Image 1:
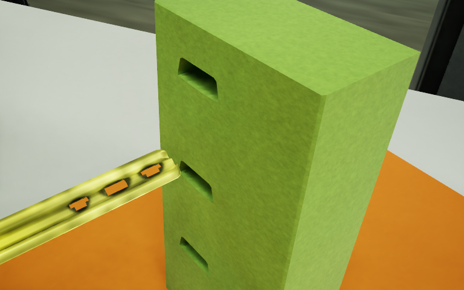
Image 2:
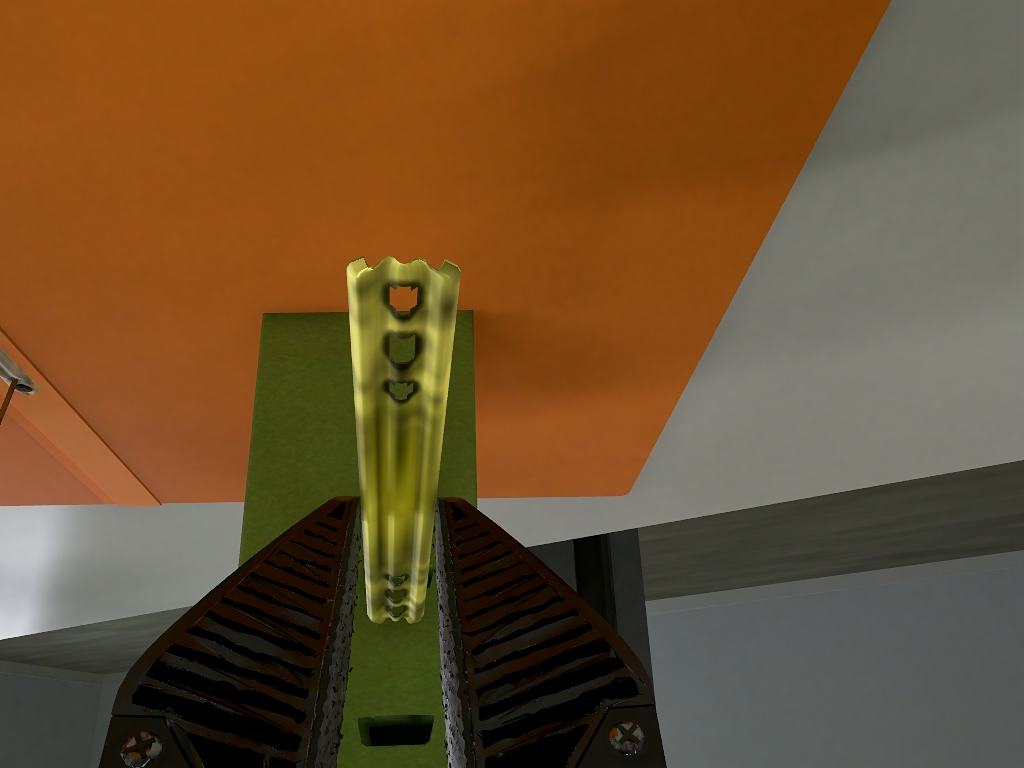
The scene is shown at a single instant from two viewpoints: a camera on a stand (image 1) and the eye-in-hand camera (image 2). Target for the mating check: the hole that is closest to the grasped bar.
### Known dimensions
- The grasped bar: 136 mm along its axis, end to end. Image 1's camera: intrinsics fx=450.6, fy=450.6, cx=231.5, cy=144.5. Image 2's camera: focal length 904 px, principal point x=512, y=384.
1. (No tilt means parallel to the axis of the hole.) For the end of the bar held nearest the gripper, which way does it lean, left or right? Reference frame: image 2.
right
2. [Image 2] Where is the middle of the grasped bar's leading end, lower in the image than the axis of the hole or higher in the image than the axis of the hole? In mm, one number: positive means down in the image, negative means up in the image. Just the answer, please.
13
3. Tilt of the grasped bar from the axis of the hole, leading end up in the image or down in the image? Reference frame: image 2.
down
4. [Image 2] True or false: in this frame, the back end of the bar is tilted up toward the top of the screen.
True
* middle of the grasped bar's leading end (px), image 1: x=171, y=159
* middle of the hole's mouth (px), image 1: x=195, y=180
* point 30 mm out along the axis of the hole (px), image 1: x=111, y=222
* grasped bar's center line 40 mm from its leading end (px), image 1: x=35, y=223
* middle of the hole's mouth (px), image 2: x=398, y=577
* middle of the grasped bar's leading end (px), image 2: x=395, y=619
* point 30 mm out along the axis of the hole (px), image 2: x=388, y=545
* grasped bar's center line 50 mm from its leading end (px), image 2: x=397, y=542
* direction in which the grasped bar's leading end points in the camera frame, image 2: [-0.12, 0.53, 0.84]
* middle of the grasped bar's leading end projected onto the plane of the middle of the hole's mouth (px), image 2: x=398, y=626
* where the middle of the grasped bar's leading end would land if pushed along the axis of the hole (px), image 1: x=195, y=149
